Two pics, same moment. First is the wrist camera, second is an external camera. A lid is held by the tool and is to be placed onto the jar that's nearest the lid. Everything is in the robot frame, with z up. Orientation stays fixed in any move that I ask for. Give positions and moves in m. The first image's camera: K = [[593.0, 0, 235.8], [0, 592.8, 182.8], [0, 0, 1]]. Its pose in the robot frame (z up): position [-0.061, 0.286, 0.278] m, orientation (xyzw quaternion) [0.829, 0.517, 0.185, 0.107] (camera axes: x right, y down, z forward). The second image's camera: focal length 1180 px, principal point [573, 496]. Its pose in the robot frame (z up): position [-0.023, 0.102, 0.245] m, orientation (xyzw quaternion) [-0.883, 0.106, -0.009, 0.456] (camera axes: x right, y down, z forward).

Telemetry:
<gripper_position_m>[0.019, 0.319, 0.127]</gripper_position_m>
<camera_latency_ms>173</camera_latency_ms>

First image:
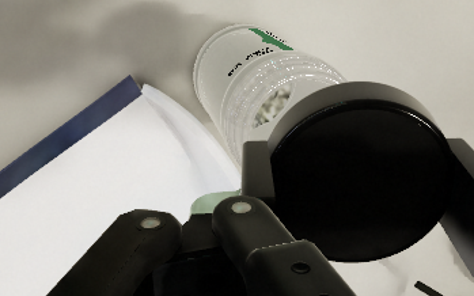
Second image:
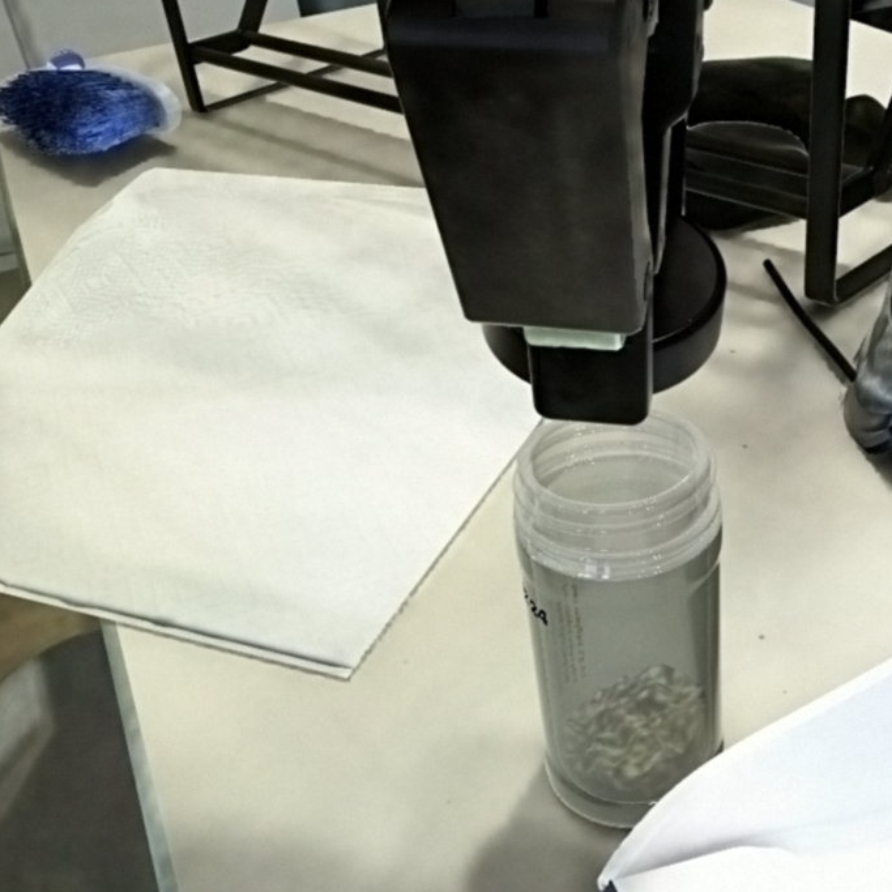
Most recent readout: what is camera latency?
173 ms
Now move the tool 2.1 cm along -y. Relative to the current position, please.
[0.000, -0.021, 0.000]
